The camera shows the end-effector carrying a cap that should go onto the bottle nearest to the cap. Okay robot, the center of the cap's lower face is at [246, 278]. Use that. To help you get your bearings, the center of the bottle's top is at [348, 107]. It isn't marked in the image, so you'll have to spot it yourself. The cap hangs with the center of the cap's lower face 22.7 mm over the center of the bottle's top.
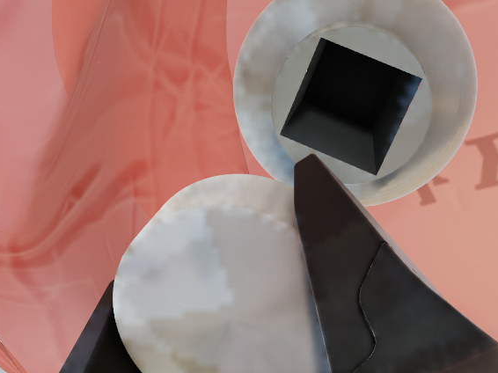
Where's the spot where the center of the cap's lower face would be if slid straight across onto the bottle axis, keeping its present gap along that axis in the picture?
[346, 127]
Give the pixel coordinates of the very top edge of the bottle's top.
[352, 26]
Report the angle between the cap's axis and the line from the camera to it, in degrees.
30
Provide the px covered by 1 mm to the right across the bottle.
5.2
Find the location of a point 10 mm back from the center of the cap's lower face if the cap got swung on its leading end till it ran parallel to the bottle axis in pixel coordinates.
[235, 301]
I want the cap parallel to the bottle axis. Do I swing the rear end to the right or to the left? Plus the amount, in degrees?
2 degrees right
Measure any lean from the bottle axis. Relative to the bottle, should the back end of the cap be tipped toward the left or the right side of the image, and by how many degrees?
Toward the right side, 2 degrees
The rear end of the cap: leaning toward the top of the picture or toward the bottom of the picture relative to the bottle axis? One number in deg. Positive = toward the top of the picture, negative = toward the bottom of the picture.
-5
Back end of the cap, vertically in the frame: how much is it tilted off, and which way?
5°, down
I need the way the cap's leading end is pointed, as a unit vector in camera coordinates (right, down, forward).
[0.24, -0.31, 0.92]
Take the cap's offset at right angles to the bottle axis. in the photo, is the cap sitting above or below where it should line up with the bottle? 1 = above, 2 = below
2
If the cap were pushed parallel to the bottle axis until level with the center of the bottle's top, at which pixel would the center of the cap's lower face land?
[263, 236]
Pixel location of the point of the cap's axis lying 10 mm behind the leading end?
[233, 306]
